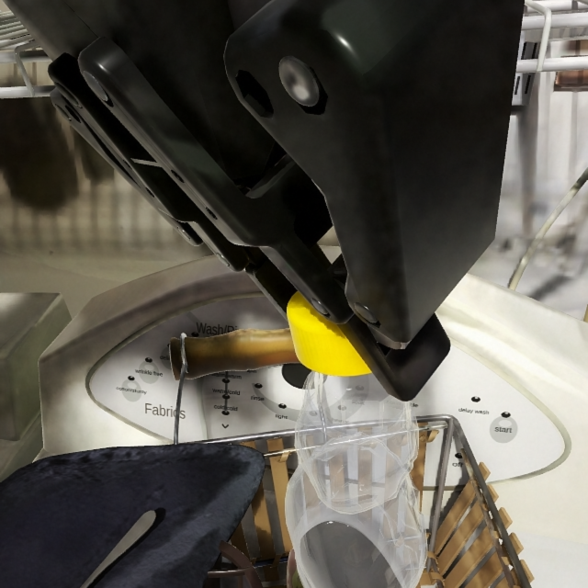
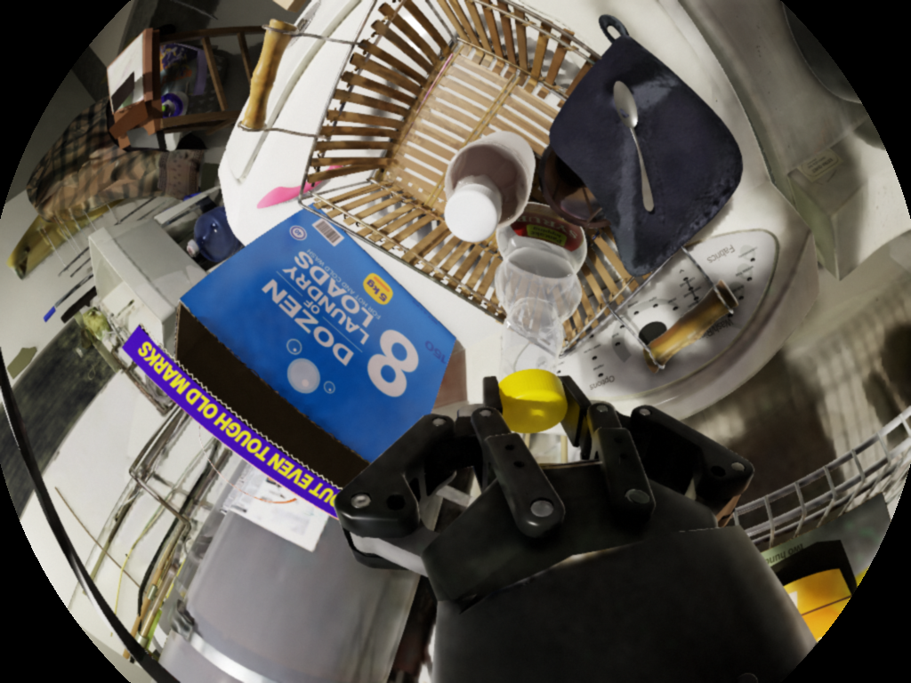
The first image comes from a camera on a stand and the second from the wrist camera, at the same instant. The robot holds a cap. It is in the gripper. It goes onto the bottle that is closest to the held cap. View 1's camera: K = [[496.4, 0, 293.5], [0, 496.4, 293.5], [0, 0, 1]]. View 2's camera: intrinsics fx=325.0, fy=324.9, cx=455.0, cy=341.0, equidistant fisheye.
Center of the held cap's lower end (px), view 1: (353, 342)
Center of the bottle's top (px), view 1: (362, 368)
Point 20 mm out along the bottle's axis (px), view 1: (362, 316)
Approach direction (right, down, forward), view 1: [0.08, 0.80, 0.59]
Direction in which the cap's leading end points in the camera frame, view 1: [0.19, 0.89, 0.42]
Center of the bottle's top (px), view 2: (524, 379)
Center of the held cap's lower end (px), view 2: (528, 391)
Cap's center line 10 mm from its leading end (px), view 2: (531, 407)
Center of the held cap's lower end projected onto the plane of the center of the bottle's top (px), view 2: (530, 378)
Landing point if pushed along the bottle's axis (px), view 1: (354, 364)

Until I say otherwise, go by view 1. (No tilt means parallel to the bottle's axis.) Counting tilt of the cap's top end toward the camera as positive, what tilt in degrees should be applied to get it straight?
11°

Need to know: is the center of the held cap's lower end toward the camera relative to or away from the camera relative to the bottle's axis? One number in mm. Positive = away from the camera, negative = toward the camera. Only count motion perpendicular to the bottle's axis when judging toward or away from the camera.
1.7

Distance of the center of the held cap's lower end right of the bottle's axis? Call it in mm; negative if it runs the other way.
-2.5

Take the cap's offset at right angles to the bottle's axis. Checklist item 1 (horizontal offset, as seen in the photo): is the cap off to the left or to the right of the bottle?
Left

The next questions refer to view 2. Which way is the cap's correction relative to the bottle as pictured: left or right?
Left

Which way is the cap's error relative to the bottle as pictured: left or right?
Right
